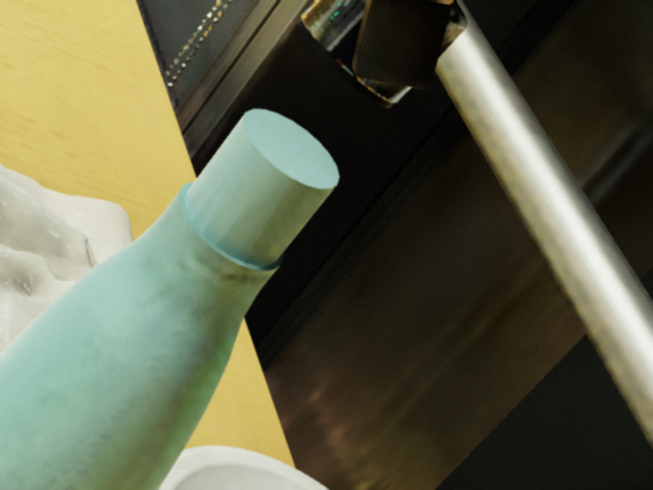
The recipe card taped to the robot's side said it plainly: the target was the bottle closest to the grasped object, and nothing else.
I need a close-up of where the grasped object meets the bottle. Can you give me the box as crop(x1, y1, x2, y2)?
crop(210, 0, 470, 260)
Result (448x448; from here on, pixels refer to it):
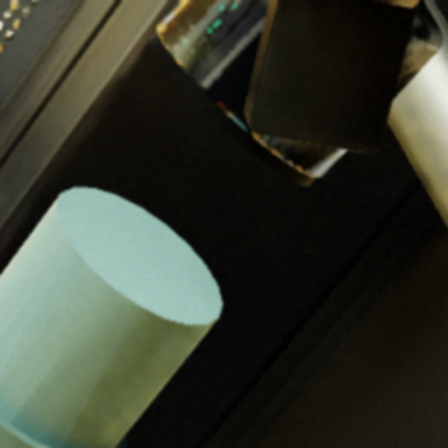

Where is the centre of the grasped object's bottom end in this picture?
(229,112)

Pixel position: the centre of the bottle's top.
(141,253)

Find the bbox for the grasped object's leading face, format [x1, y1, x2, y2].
[147, 39, 308, 187]

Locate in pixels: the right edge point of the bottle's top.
(220,315)

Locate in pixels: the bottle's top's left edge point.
(61,191)

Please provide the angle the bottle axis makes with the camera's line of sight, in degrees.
67 degrees

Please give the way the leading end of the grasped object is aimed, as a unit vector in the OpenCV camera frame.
[-0.66, 0.70, 0.27]

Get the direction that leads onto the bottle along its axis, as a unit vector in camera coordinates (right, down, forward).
[-0.57, 0.70, 0.43]

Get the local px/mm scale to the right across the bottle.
6.2

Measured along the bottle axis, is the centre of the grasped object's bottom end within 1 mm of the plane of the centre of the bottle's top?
no

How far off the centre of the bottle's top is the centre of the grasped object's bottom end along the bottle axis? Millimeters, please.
18 mm

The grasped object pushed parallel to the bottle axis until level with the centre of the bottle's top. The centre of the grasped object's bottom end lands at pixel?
(169,190)

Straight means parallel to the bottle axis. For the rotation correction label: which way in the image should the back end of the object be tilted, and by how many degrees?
Left, 4°

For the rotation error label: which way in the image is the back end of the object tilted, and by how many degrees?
Right, 4°

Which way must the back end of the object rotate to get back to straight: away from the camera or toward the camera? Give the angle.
Toward the camera, 10°

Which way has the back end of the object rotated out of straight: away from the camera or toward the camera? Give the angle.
Away from the camera, 10°

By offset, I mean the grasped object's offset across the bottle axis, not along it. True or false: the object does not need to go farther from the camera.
True

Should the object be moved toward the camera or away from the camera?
toward the camera

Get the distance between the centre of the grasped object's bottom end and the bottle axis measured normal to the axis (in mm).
29 mm

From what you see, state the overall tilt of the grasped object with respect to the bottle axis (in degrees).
11 degrees
